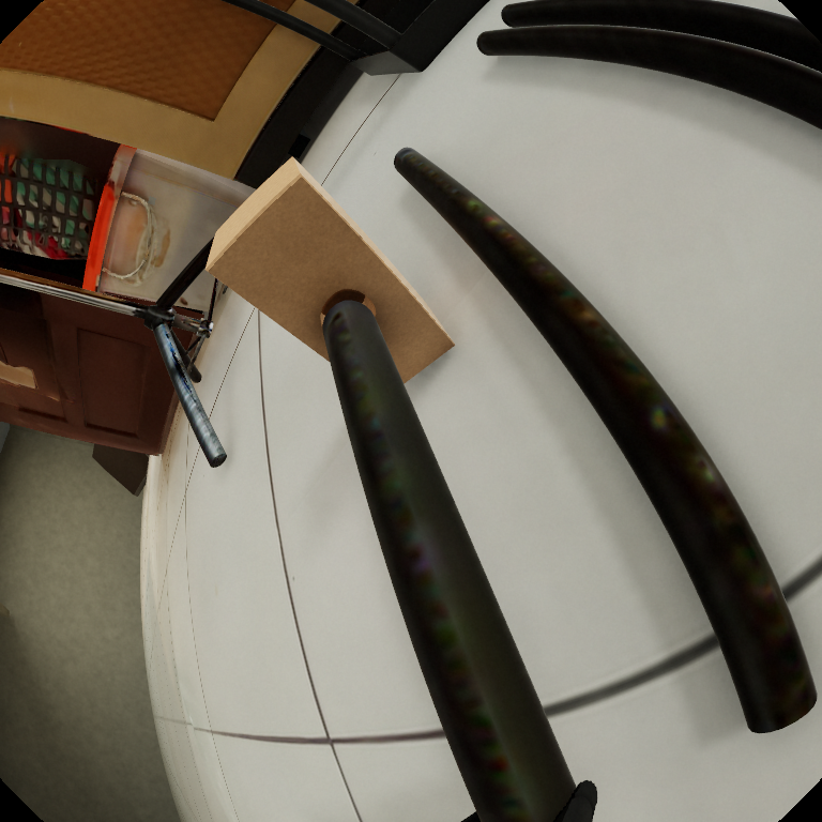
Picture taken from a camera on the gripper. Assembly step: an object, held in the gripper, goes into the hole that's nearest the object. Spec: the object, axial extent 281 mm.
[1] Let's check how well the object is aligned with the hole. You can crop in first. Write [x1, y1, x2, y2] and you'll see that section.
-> [240, 240, 490, 490]
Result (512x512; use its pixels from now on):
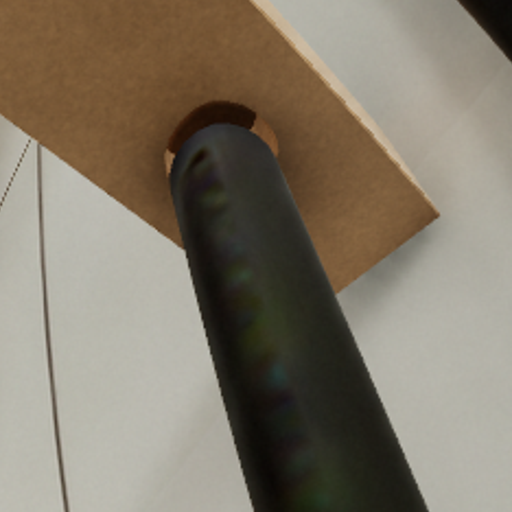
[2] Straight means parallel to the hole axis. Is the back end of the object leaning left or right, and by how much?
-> Left, 2°
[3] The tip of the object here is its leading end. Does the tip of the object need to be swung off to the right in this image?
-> No.
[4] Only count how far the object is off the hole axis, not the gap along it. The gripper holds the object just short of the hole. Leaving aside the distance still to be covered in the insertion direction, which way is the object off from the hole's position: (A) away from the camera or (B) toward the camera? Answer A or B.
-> A
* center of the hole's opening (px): [219, 153]
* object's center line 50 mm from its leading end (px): [303, 413]
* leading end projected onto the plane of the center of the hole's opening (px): [219, 168]
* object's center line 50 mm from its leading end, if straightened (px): [314, 409]
